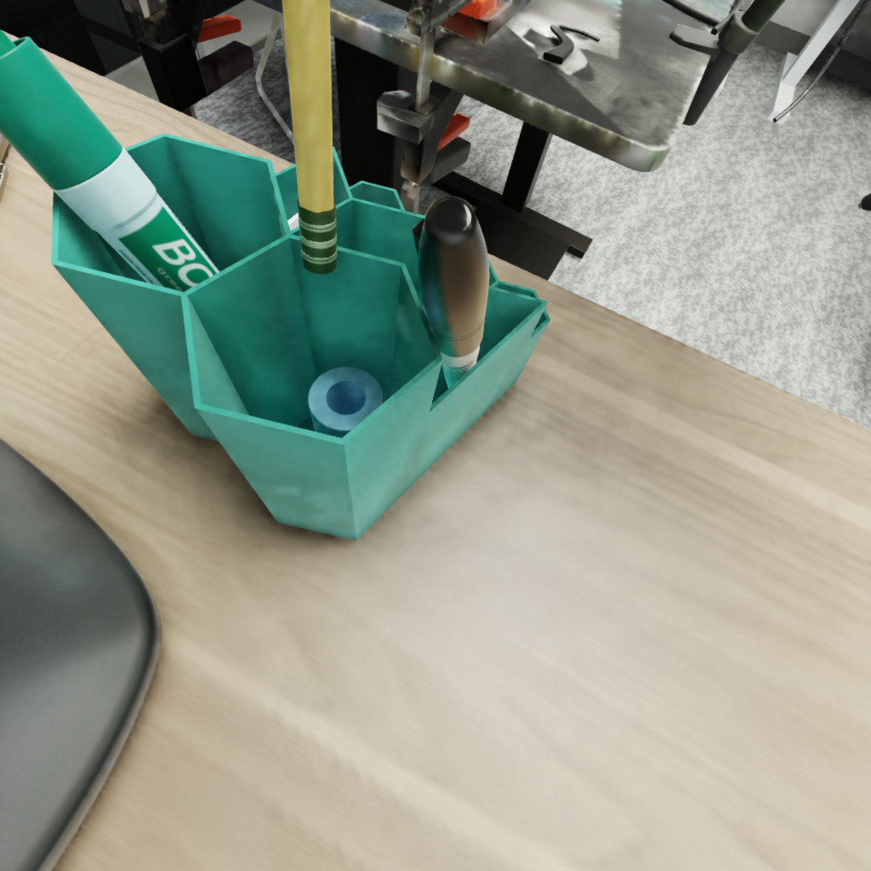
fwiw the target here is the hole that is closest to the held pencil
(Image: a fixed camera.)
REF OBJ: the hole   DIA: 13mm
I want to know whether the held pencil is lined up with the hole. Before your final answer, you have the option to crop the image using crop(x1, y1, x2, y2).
crop(170, 90, 530, 450)
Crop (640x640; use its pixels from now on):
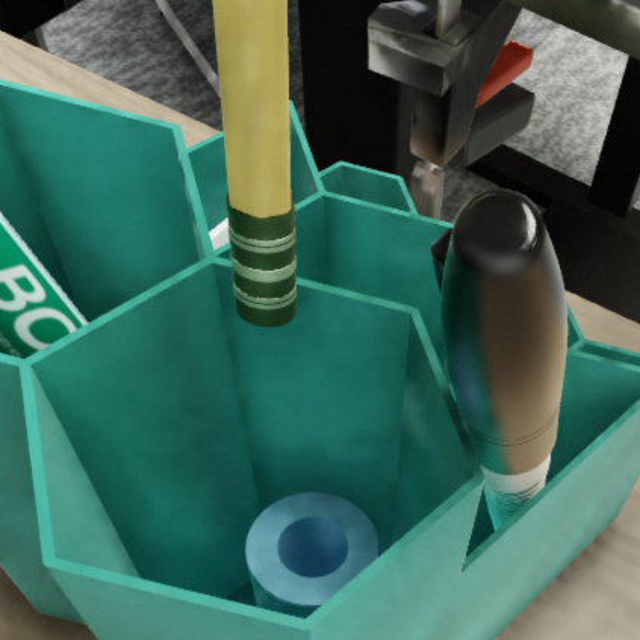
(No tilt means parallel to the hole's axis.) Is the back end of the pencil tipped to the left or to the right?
right
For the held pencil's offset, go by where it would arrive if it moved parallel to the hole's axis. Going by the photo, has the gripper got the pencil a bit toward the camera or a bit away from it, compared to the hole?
A bit away from the camera, 7.4 mm.
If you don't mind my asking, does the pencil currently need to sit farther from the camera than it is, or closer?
closer
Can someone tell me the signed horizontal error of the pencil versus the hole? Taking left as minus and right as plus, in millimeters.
-3.0 mm
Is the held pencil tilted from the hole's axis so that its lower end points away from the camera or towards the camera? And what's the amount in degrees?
8° towards
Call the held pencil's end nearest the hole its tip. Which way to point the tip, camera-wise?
Away from the camera.
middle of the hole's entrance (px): [313, 546]
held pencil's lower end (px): [266, 311]
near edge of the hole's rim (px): [316, 577]
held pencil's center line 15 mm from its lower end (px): [260, 198]
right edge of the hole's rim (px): [348, 543]
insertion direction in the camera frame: [-0.13, 0.43, 0.89]
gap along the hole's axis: 49.2 mm
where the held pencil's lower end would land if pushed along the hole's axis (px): [293, 514]
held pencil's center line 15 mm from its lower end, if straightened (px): [252, 209]
